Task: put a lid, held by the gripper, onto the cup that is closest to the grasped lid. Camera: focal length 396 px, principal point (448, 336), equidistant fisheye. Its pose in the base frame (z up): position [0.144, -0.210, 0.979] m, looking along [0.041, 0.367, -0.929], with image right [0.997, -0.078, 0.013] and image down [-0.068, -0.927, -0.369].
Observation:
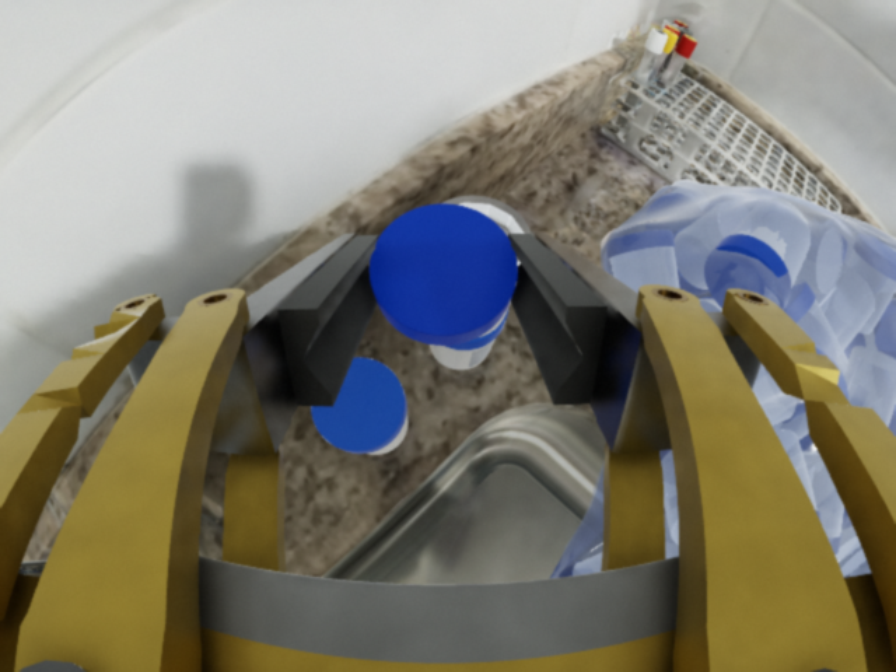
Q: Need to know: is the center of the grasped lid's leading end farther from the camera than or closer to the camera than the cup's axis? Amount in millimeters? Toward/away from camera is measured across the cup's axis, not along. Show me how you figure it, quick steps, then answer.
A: Bottom at (443, 277), cup at (476, 240)
Gap along the axis ≈ 12.8 mm
Pushed straight on, it lands at (443, 295)
Its miss has a component of 57.6 px closer to the camera
Scale that way ≈ 2.31 px/mm
Offset = 57.6 / 2.31 = 24.9 mm
So: closer, 24.9 mm
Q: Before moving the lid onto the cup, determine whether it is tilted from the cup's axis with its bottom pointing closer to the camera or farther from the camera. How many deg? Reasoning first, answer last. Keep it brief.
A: Bottom at (443, 277)
10 mm back along its center line: (443, 263)
If it were straight, that would be at (443, 261)
The difference has a component of 2.2 px closer to the camera
At about 2.79 px/mm, that's 2.2 / 2.79 = 0.8 mm
Its top leans asin(0.8 / 10) = 5° that way, so its bottom points farther from the camera
So: farther, 5°
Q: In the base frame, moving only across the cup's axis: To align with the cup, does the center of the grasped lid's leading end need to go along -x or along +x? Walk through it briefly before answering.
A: Move right ≈ 10.4 mm, along [0.99, -0.16, 0.00]
Move farther from the camera ≈ 25.0 mm, along [0.16, 0.99, 0.00]
x: 10.4 × 0.99 + 25.0 × 0.16 = 14.3 mm
So: +x
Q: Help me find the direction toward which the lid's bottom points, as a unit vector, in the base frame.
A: [0.01, 0.08, -1.00]
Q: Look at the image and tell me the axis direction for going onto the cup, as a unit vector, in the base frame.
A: [0.00, 0.00, -1.00]
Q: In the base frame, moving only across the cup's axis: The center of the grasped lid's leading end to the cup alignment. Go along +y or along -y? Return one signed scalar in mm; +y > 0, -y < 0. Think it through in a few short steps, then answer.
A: Move right ≈ 10.4 mm, along [0.99, -0.16, 0.00]
Move farther from the camera ≈ 25.0 mm, along [0.16, 0.99, 0.00]
y: 10.4 × -0.16 + 25.0 × 0.99 = 23.1 mm
So: +23.1
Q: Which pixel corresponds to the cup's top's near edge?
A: (473, 285)
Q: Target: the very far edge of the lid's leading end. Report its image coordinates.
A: (449, 219)
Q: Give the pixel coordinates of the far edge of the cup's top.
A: (478, 202)
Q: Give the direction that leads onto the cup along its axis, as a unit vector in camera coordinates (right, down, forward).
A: [-0.01, 0.37, 0.93]
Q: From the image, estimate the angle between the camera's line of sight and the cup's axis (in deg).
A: 36°
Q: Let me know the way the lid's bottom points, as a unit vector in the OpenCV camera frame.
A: [-0.01, 0.29, 0.96]
